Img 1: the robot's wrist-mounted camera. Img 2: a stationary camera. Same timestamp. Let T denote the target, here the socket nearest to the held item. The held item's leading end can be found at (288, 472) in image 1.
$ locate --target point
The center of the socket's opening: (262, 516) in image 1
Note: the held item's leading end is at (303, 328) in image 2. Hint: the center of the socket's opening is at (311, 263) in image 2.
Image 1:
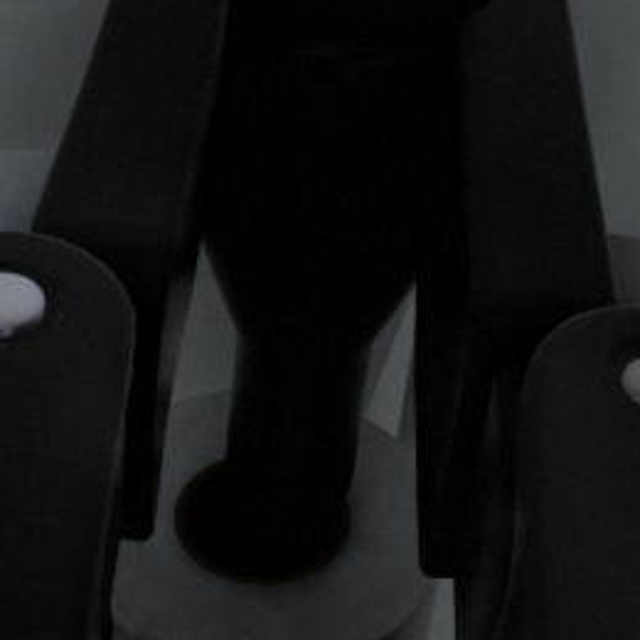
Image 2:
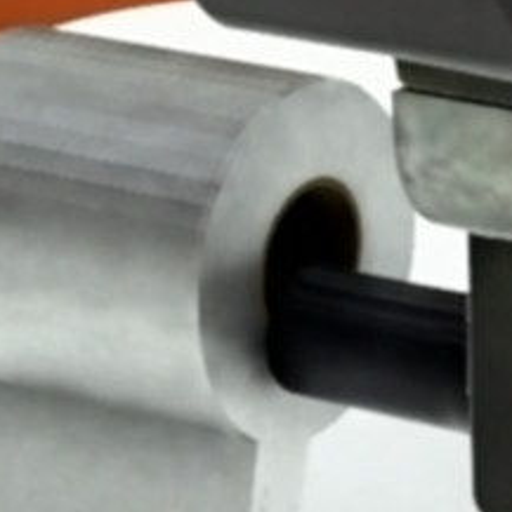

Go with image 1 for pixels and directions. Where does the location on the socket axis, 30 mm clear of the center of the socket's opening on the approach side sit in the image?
(290, 226)
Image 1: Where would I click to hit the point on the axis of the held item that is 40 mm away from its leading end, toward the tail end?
(337, 70)
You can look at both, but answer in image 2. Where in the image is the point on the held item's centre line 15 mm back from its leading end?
(458, 361)
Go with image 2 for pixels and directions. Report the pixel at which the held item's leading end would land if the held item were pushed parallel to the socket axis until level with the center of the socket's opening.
(300, 327)
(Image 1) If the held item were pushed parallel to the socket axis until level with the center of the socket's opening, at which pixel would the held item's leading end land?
(288, 474)
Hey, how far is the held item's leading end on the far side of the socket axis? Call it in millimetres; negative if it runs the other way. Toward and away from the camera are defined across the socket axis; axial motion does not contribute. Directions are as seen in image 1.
+5
